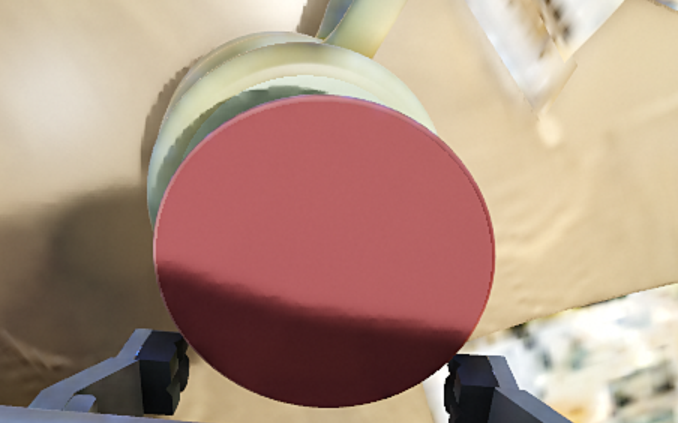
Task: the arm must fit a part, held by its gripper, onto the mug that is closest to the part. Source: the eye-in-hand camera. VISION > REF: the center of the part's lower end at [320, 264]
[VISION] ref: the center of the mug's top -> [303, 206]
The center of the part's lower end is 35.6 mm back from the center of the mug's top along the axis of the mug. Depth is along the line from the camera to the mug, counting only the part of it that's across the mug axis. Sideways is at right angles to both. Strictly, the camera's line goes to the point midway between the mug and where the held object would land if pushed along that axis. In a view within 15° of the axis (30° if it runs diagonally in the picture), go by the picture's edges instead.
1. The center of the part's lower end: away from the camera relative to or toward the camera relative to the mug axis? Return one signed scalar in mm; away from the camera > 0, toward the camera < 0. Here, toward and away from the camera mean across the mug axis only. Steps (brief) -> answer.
Leading end at [320, 264], mug at [303, 206]
Gap along the axis ≈ 35.6 mm
Pushed straight on, it lands at [302, 219]
Its miss has a component of 11.5 px away from the camera
Scale that way ≈ 2.88 px/mm
Offset = 11.5 / 2.88 = 4.0 mm
So: +4.0

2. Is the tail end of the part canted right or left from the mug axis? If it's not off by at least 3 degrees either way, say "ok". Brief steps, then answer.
Leading end at [320, 264]
10 mm back along its center line: [318, 281]
If it were straight, that would be at [327, 281]
The difference has a component of 7.9 px left
At about 3.97 px/mm, that's 7.9 / 3.97 = 2.0 mm
Its tail end leans asin(2.0 / 10) = 12° that way, so its leading end points right
So: Left
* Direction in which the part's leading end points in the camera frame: [0.08, -0.38, 0.92]
